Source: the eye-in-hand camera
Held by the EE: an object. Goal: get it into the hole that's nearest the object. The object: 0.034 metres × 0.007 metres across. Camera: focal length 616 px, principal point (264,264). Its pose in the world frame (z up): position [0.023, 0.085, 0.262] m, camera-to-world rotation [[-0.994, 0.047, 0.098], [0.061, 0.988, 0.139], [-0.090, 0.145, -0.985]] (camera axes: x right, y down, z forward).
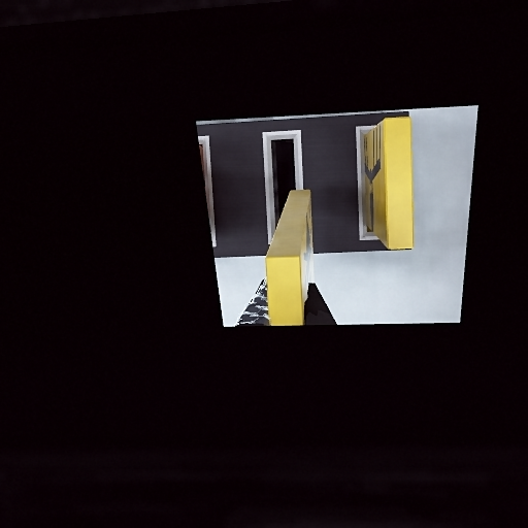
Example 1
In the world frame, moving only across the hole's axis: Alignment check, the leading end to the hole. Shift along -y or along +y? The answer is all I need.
-y
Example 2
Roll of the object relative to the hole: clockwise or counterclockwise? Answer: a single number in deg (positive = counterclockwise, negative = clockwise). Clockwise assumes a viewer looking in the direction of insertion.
-0.7
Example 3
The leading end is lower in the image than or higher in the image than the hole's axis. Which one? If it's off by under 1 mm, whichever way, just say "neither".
lower
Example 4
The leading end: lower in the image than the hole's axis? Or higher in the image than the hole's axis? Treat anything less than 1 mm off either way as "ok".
lower
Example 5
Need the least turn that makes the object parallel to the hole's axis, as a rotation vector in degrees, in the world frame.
[7, -1, 0]
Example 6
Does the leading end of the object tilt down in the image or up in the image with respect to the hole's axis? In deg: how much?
6.7° up
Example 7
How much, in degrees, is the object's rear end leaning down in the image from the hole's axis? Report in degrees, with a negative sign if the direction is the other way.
6.7
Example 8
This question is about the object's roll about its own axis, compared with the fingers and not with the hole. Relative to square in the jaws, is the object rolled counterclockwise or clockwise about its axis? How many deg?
0.2° counterclockwise
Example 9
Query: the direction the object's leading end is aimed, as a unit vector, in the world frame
[-0.01, -0.12, -0.99]
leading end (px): (302,238)
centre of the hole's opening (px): (284,188)
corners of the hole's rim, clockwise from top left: (267,137), (295,135), (301,238), (273,239)
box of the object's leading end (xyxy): [289, 189, 314, 285]
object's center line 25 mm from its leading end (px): (299,256)
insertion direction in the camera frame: [0.09, -0.14, 0.99]
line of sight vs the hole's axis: 3.6°
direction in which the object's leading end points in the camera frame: [0.09, -0.26, 0.96]
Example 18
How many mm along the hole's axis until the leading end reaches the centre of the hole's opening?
Hard to tell from nearly end-on: roughly 2 to 26 mm. A side view would help.
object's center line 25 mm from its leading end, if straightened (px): (299,247)
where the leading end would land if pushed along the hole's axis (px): (303,233)
